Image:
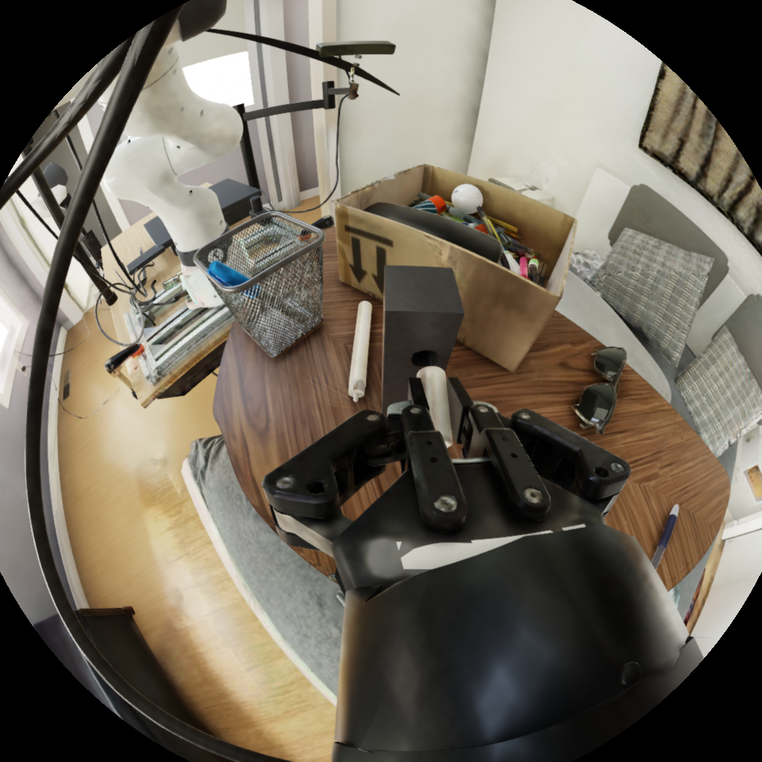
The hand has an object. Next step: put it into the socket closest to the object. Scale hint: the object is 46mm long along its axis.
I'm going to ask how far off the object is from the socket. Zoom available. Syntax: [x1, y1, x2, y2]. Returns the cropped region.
[380, 320, 500, 440]
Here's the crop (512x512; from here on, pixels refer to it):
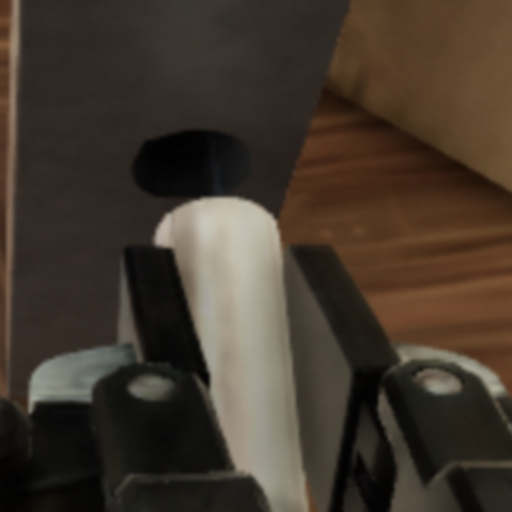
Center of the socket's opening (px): [190, 166]
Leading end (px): [213, 226]
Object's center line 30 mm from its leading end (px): [231, 422]
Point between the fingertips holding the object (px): [223, 317]
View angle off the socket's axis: 54.4°
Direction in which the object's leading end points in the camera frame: [0.00, -0.86, 0.51]
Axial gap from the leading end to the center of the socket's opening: 13.8 mm
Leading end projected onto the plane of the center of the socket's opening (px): [204, 148]

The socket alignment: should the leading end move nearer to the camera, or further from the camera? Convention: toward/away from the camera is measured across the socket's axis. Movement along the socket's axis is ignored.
Further

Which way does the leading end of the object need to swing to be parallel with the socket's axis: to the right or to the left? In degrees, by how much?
Left, 0.4°

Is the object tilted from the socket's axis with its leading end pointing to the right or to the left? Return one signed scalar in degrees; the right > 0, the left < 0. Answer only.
0.4

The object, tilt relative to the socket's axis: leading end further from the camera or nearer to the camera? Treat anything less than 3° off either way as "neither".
neither

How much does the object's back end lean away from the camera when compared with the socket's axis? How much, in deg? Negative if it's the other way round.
1.1
